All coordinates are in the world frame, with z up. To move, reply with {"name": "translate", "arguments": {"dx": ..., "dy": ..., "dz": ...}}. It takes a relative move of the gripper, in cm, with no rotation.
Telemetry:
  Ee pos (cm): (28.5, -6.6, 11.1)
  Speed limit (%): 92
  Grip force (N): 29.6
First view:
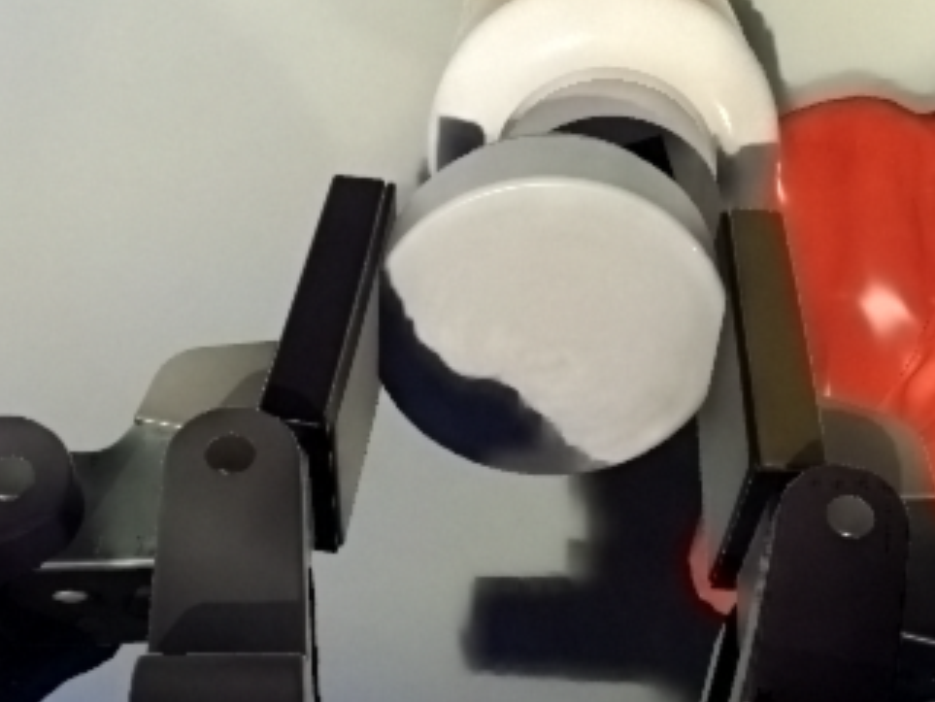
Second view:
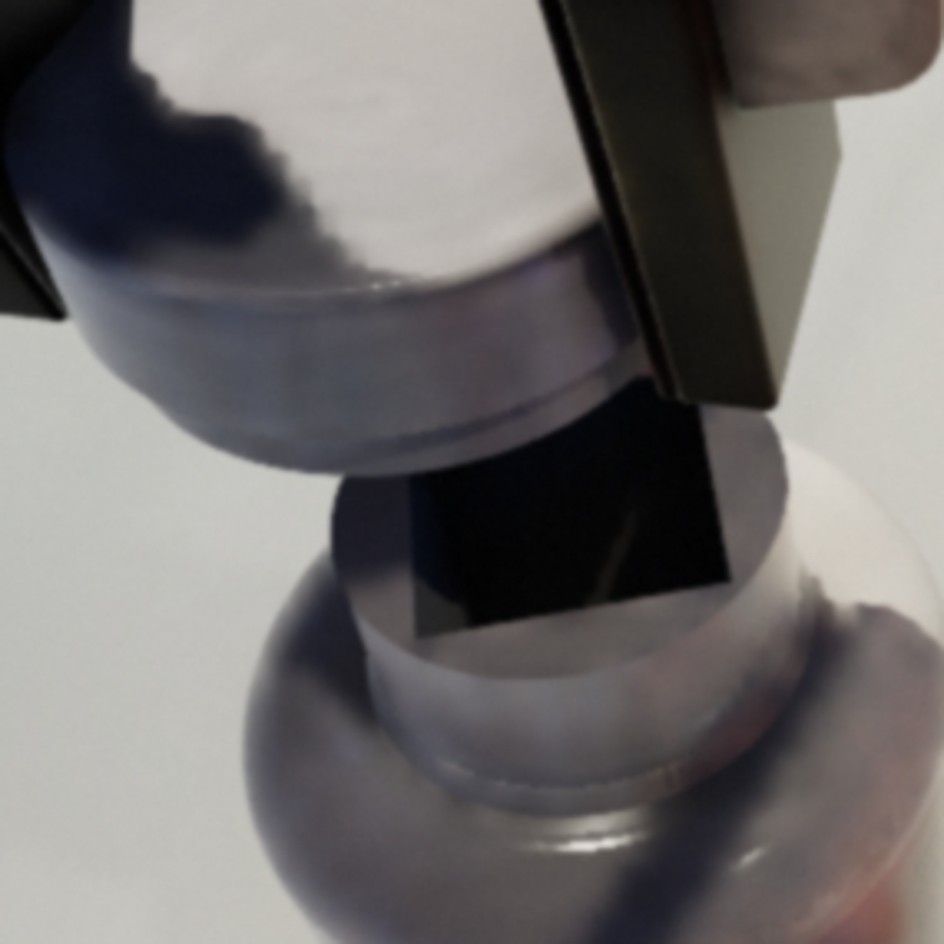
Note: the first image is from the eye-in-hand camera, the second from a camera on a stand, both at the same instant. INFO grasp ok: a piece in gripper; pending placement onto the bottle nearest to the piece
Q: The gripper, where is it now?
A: (28.5, -6.6, 11.1)
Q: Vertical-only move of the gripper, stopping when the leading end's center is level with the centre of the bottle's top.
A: {"name": "translate", "arguments": {"dx": 0.0, "dy": 0.0, "dz": -1.8}}
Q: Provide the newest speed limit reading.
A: 92%
